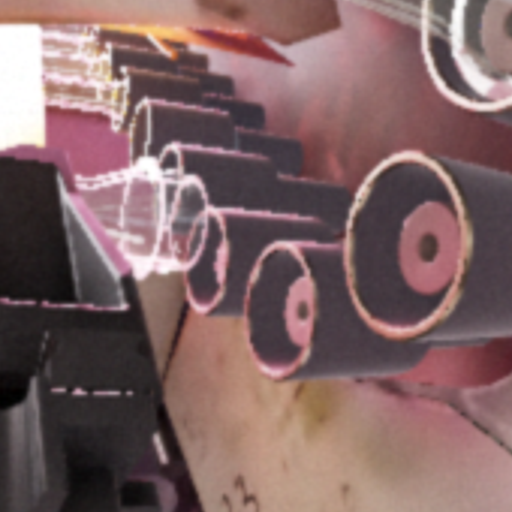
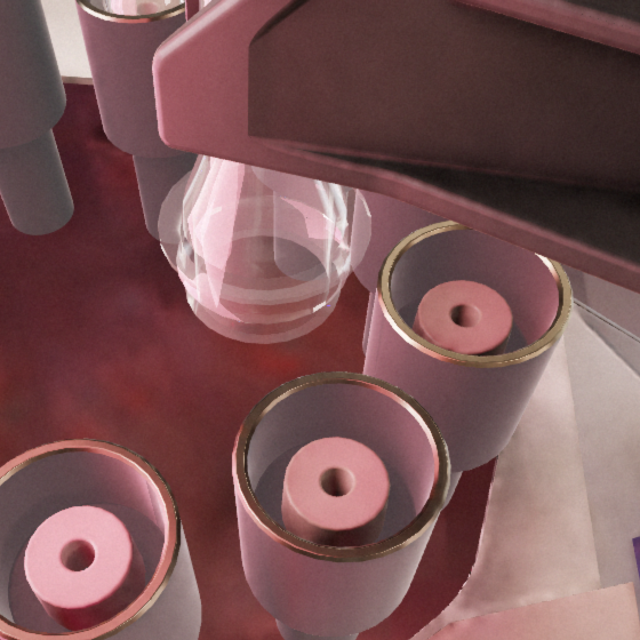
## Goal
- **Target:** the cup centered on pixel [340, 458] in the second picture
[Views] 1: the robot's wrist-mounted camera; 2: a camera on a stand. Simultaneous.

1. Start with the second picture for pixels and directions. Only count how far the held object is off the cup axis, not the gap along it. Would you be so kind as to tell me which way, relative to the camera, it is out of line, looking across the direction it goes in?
Away from the camera

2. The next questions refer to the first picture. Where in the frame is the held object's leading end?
(186, 223)

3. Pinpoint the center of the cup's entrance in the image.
(275, 311)

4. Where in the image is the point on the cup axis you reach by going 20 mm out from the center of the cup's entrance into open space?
(209, 309)

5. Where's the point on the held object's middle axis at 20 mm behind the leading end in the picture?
(113, 215)

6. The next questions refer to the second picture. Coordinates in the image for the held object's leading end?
(262, 283)

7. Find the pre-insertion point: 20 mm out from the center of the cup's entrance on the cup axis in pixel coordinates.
(348, 398)

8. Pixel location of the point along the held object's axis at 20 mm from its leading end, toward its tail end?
(265, 185)

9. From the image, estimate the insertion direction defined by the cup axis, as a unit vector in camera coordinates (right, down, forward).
[0.06, 0.50, 0.86]

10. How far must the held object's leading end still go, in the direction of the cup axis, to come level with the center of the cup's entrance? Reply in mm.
27.6 mm

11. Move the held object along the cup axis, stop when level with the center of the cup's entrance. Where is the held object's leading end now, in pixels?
(264, 379)

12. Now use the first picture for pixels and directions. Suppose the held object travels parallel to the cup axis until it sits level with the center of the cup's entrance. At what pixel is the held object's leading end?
(278, 231)

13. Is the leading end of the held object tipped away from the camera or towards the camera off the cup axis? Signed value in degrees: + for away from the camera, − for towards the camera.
3

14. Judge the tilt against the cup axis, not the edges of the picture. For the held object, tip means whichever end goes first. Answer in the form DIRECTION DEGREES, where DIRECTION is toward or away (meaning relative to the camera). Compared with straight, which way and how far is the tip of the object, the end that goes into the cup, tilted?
away 3
